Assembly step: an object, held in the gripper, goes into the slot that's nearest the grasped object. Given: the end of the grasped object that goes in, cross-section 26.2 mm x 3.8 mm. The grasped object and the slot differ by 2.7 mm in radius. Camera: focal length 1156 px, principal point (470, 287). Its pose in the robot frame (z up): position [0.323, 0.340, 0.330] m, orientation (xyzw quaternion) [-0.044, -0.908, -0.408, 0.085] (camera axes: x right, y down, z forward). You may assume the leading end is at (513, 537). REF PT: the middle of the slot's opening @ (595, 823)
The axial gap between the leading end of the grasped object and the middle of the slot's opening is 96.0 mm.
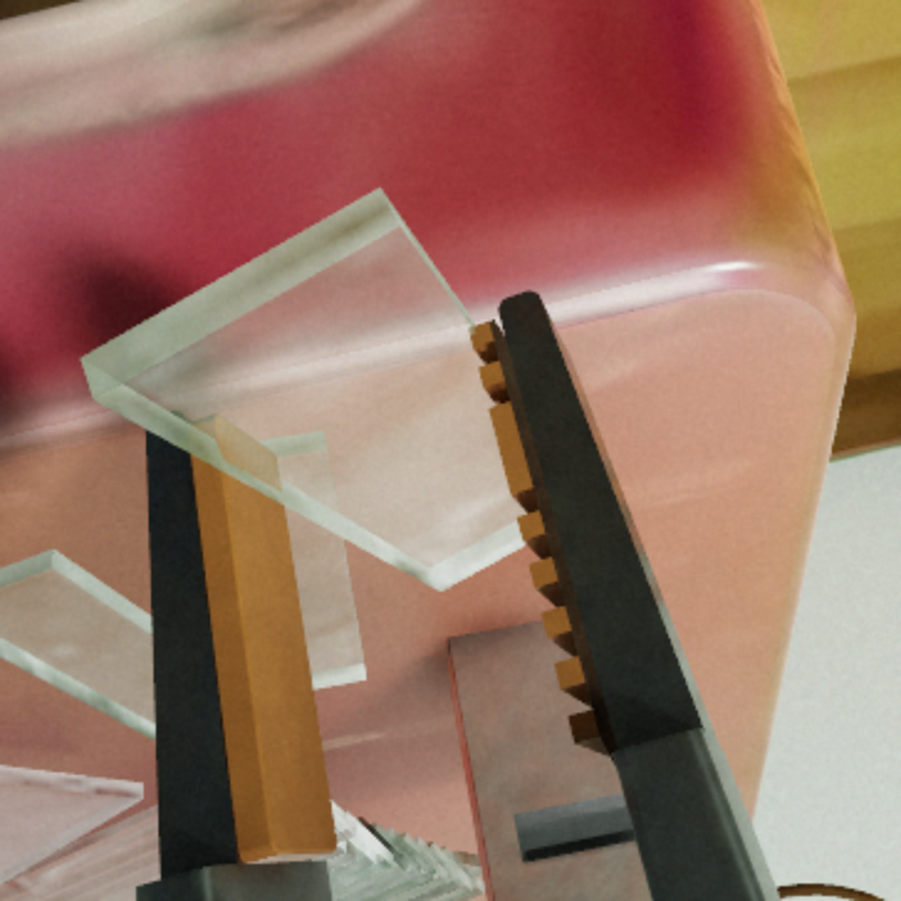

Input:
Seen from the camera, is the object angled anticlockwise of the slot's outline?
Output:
Yes

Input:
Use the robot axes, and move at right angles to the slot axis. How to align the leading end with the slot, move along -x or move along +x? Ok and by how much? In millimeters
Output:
15 mm -x

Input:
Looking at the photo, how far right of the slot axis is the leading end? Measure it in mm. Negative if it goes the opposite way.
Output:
-19

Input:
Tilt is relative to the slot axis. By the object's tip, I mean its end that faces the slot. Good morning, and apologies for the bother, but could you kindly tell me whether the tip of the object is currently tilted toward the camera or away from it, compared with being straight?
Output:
Away

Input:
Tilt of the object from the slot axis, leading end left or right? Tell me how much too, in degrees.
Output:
11.1 deg right

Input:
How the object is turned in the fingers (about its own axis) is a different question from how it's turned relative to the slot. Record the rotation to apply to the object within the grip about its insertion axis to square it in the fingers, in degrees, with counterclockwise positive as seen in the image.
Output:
-11.7°

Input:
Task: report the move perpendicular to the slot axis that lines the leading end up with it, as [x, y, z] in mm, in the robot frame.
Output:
[-14.8, -0.1, 13.9]

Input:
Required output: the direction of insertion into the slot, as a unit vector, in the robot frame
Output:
[-0.01, 1.00, 0.00]

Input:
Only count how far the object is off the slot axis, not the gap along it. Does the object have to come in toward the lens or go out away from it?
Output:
in

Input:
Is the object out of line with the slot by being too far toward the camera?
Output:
No

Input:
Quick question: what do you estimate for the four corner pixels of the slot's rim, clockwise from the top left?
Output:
(513, 814), (664, 784), (678, 831), (522, 863)

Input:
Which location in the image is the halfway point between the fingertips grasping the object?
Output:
(366, 393)

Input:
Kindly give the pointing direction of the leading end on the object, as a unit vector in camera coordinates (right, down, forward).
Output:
[0.26, 0.38, 0.89]

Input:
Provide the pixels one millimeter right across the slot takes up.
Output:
5.0

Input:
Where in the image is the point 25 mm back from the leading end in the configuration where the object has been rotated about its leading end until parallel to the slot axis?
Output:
(515, 440)

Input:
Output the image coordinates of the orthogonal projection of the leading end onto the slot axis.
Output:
(638, 605)

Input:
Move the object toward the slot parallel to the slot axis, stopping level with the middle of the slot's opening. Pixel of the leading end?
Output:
(508, 768)
